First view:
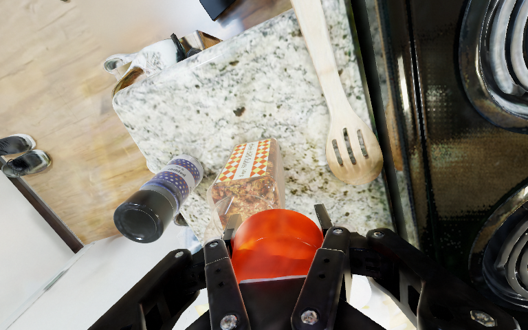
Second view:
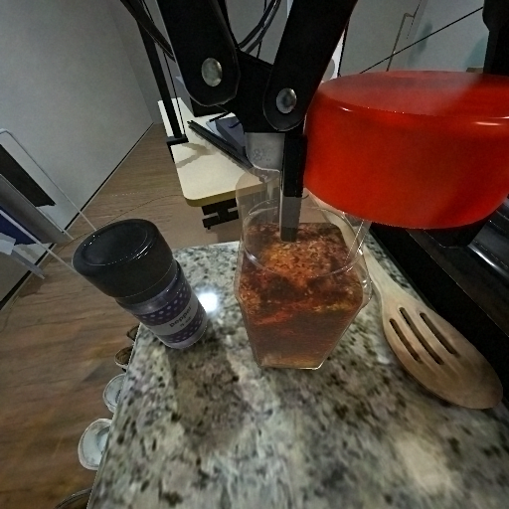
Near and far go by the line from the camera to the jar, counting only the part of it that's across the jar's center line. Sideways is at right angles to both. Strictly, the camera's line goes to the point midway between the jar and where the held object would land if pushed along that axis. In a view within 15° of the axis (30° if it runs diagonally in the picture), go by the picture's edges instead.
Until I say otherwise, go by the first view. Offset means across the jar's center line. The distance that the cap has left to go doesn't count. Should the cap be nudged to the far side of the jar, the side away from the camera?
Yes
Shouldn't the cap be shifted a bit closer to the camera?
No
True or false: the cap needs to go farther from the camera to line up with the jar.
True
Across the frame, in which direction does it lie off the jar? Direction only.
right
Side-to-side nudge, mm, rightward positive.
-24.9 mm
